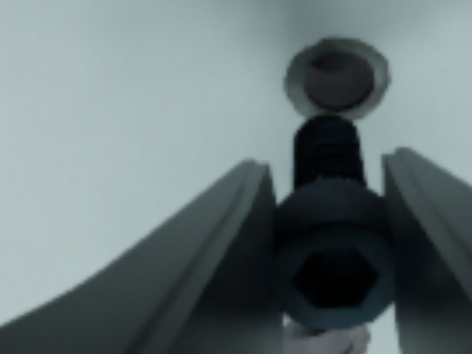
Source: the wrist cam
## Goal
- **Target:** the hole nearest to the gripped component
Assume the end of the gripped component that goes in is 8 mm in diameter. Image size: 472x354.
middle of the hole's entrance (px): (339, 81)
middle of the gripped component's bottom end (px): (326, 142)
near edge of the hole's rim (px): (334, 50)
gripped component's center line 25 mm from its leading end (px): (334, 259)
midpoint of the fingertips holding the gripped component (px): (321, 186)
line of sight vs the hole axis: 31 degrees
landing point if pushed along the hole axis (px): (323, 114)
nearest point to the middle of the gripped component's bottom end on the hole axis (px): (343, 108)
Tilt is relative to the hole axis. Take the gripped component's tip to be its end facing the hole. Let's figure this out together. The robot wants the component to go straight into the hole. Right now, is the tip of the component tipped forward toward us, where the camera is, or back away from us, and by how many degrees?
Back away from us, 9 degrees.
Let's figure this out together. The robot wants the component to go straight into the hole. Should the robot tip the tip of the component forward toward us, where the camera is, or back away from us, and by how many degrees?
Forward toward us, 9 degrees.
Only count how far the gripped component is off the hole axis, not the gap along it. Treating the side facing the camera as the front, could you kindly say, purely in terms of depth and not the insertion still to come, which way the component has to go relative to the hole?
Toward the front
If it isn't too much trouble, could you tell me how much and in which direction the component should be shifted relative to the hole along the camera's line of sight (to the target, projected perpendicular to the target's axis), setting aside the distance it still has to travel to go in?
4.5 mm toward the camera
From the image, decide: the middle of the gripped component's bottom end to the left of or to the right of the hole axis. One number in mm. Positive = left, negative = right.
2.6
